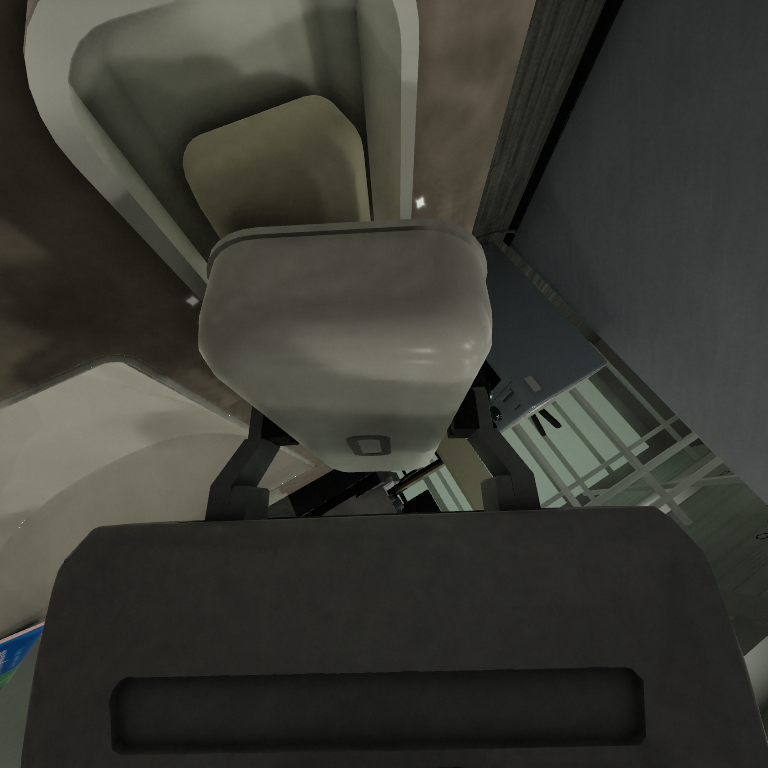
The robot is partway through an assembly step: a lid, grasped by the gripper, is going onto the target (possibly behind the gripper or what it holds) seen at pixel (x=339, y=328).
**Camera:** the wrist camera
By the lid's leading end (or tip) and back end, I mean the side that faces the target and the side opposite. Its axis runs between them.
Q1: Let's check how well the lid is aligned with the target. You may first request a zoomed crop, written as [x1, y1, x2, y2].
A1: [100, 50, 560, 510]
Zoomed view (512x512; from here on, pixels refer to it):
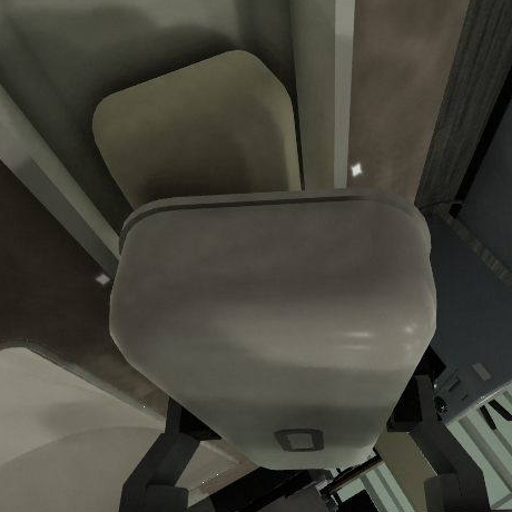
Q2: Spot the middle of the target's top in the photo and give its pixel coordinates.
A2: (266, 309)
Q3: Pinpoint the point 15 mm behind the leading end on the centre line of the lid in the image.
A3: (300, 408)
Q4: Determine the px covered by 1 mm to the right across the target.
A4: 2.8
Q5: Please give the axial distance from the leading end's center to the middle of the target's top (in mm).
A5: 20.3
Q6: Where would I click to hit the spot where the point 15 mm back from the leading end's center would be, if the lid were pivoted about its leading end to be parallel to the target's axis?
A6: (319, 403)
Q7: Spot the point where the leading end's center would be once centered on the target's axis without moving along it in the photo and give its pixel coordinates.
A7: (292, 354)
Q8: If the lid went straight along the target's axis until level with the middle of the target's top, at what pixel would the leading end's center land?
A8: (276, 331)
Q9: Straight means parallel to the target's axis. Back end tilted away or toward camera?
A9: toward
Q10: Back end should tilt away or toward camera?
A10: away
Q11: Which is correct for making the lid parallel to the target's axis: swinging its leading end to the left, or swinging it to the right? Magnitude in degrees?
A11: 27° left
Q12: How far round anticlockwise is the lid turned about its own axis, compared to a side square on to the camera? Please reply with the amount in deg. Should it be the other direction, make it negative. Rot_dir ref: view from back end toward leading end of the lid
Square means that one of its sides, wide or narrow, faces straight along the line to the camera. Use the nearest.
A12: 5
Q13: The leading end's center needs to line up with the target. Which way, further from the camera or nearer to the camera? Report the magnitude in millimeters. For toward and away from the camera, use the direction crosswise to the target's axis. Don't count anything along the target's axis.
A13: 17.4 mm nearer
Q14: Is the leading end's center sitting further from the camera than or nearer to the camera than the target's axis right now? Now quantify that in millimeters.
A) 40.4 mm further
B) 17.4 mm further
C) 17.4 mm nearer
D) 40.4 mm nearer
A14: B
